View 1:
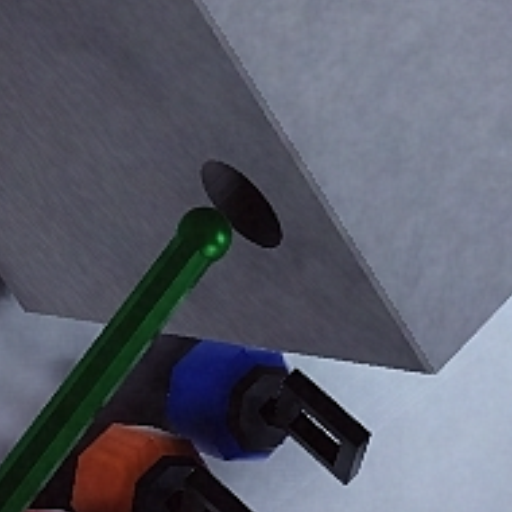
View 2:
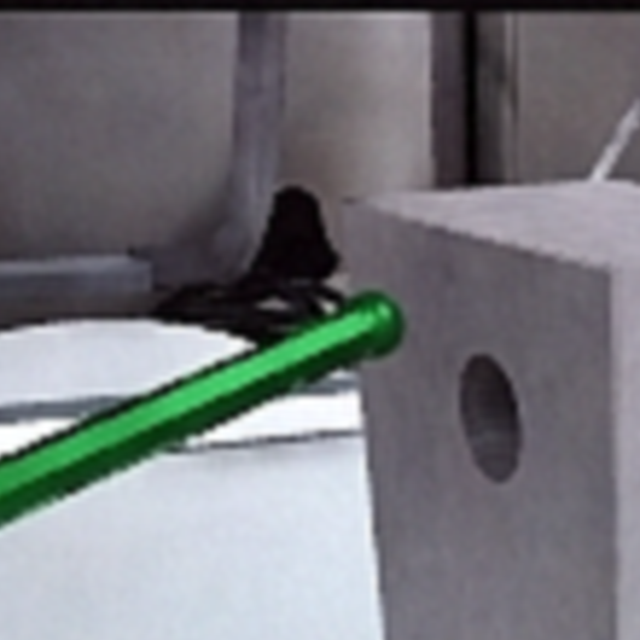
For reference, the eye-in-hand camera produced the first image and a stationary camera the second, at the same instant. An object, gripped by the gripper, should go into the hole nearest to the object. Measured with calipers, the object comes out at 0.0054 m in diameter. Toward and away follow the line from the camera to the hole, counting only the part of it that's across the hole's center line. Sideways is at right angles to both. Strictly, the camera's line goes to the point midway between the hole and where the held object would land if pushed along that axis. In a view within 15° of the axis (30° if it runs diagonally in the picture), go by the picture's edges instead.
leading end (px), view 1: (221, 212)
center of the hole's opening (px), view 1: (240, 204)
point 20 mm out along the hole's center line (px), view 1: (95, 335)
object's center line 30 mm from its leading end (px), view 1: (19, 480)
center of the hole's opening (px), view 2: (489, 418)
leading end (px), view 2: (396, 314)
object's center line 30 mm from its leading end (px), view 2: (96, 448)
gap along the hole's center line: 6.2 mm
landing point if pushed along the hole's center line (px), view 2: (461, 307)
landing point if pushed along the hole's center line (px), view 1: (266, 171)
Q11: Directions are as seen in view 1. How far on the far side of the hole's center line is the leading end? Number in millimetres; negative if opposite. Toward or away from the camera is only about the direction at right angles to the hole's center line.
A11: -9.6
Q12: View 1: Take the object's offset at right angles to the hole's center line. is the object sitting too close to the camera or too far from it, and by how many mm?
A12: too close to the camera, 9.6 mm
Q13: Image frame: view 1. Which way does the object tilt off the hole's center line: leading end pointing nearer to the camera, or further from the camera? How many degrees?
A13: nearer, 15.6 degrees
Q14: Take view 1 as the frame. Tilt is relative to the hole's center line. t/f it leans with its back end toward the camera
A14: false
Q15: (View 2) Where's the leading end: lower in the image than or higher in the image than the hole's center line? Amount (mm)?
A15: higher, 9.5 mm
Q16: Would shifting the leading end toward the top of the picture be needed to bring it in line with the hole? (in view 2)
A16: no
